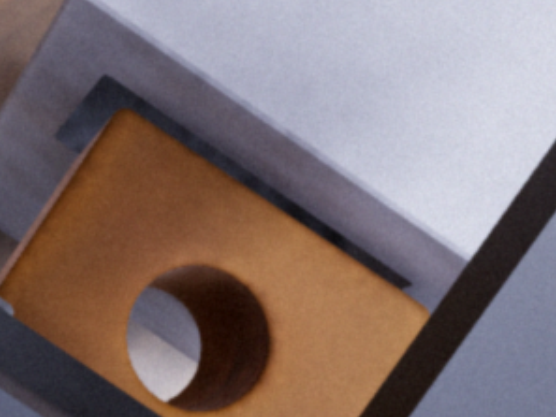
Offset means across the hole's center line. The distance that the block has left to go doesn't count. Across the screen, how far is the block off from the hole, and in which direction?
5.0 mm to the right
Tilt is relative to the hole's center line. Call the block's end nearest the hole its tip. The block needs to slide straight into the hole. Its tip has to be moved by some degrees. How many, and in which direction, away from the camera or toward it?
3 degrees, away from the camera.
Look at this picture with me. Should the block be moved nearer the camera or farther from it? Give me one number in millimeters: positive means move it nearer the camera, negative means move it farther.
-2.4 mm
